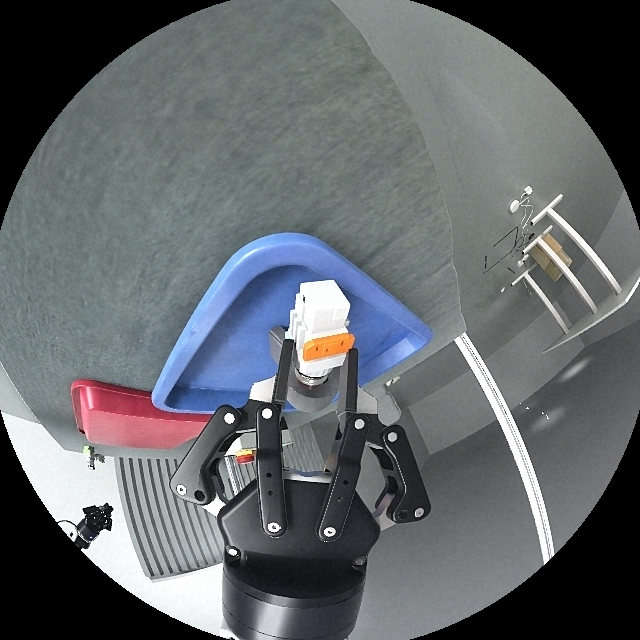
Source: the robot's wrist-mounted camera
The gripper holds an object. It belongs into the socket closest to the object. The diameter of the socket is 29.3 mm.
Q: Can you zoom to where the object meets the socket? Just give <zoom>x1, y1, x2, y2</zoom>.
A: <zoom>220, 250, 400, 430</zoom>
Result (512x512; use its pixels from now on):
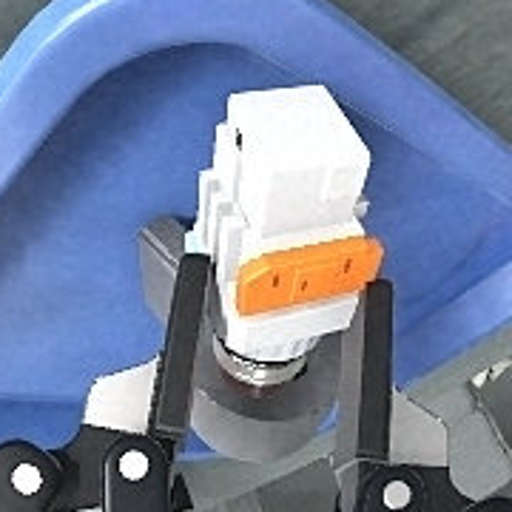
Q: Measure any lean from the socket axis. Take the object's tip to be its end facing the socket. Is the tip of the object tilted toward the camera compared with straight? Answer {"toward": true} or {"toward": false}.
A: {"toward": true}
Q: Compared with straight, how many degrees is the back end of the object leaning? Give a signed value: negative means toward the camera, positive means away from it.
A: +9°
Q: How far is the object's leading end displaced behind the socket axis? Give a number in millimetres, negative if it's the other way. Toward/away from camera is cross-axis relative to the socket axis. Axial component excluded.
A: -10.2
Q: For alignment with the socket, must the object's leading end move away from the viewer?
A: yes
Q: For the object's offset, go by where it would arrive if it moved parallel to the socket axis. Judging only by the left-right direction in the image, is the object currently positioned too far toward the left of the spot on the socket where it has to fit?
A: Yes
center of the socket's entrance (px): (270, 335)
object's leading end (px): (256, 364)
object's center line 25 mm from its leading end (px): (267, 310)
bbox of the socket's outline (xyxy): [217, 288, 322, 385]
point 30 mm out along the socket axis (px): (283, 283)
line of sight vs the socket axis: 25°
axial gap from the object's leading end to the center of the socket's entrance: 1.7 mm
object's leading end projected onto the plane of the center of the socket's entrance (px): (256, 366)
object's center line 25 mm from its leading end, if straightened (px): (266, 325)
